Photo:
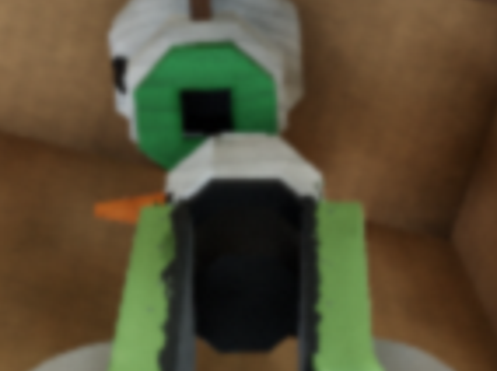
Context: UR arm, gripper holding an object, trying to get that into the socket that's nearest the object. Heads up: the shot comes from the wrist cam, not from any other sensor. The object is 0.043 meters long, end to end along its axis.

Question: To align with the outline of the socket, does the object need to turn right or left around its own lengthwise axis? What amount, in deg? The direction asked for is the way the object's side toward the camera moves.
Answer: left, 5 degrees

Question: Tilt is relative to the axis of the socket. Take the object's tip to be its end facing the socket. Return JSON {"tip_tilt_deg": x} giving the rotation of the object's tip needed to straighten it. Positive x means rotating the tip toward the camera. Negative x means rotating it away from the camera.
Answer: {"tip_tilt_deg": -9}

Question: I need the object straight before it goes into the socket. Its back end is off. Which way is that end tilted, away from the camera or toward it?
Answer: Away from the camera.

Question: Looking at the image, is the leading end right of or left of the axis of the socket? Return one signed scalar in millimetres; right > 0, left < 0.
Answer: +6

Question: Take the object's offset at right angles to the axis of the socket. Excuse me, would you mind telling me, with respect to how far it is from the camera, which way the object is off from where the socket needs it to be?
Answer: Too far from the camera

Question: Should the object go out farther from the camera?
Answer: No

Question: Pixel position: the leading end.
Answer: (243, 145)

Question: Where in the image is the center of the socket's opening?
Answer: (206, 116)

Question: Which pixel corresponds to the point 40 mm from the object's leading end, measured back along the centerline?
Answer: (245, 292)

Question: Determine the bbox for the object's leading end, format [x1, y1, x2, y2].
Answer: [223, 129, 263, 162]

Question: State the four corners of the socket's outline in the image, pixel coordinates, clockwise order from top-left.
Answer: (175, 90), (233, 86), (238, 140), (180, 145)

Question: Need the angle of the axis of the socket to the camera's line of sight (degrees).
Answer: 20 degrees

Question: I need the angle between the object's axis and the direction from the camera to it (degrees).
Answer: 31 degrees

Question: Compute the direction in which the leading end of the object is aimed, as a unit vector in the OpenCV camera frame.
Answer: [-0.08, -0.42, 0.91]

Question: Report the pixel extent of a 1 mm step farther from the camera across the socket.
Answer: 5.3

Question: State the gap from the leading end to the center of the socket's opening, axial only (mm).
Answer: 7 mm

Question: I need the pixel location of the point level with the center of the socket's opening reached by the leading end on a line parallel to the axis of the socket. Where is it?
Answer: (242, 132)
